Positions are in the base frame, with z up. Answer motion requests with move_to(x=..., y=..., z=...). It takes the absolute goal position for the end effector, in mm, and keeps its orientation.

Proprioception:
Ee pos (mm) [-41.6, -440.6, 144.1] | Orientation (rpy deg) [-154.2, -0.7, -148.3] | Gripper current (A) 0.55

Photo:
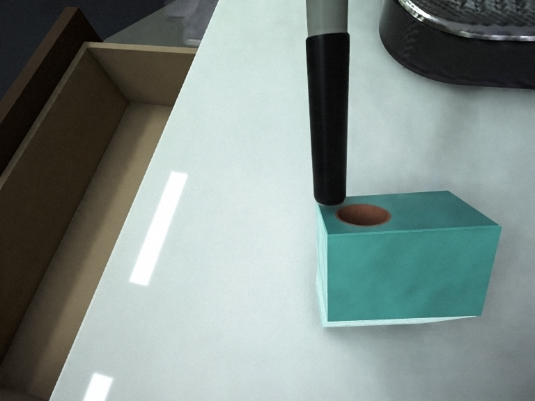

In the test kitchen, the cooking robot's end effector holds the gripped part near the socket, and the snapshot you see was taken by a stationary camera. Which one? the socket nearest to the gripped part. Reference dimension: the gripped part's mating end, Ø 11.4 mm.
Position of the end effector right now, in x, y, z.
[-41.6, -440.6, 144.1]
